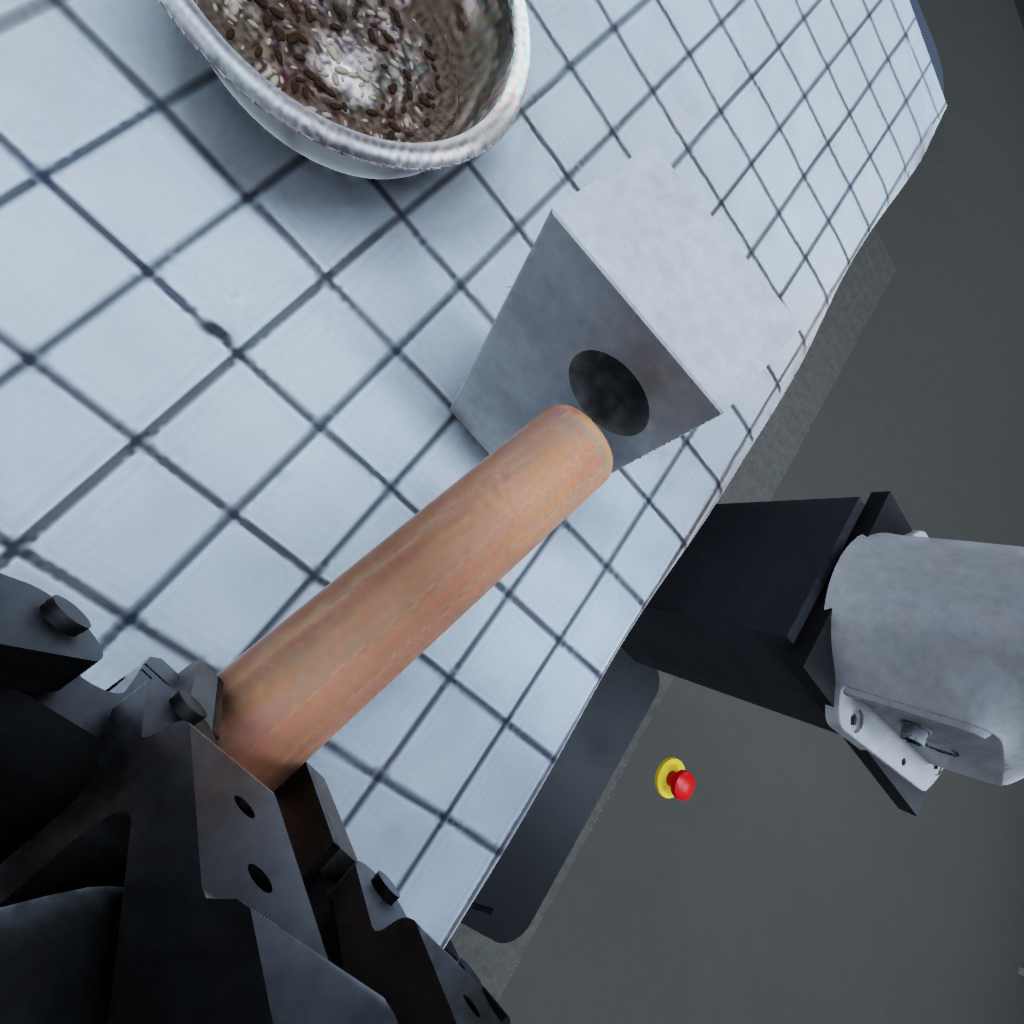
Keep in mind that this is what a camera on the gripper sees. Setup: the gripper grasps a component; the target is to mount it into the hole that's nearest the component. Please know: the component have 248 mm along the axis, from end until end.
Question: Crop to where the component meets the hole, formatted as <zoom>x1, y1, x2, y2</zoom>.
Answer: <zoom>320, 110, 810, 600</zoom>
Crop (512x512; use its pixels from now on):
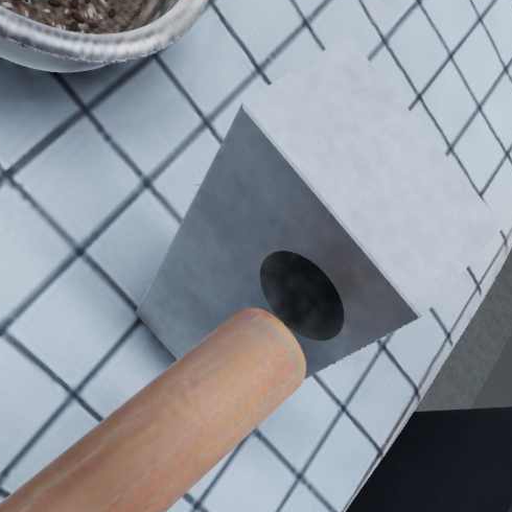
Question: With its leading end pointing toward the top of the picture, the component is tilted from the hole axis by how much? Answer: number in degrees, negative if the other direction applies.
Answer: -2
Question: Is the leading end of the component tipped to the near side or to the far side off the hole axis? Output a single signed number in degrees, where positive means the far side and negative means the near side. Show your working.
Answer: Leading end at [274, 343]
50 mm back along its center line: [143, 457]
If it were straight, that would be at [149, 461]
The difference has a component of 1.7 px to the far side
At about 1.01 px/mm, that's 1.7 / 1.01 = 1.7 mm
Its rear end leans asin(1.7 / 50) = 2° that way, so its leading end points to the near side
=> -2
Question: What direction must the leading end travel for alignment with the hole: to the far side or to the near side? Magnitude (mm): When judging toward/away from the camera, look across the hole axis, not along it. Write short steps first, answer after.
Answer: Leading end at [274, 343], hole at [300, 297]
Gap along the axis ≈ 15.3 mm
Pushed straight in, it lands at [306, 313]
Its miss has a component of 5.4 px to the far side
Scale that way ≈ 2.22 px/mm
Offset = 5.4 / 2.22 = 2.4 mm
=> 2.4 mm to the near side
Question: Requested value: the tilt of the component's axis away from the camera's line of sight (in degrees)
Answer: 58
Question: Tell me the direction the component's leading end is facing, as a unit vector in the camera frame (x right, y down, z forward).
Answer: [0.71, -0.62, 0.34]
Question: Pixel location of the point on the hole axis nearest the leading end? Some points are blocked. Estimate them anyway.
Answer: [267, 328]
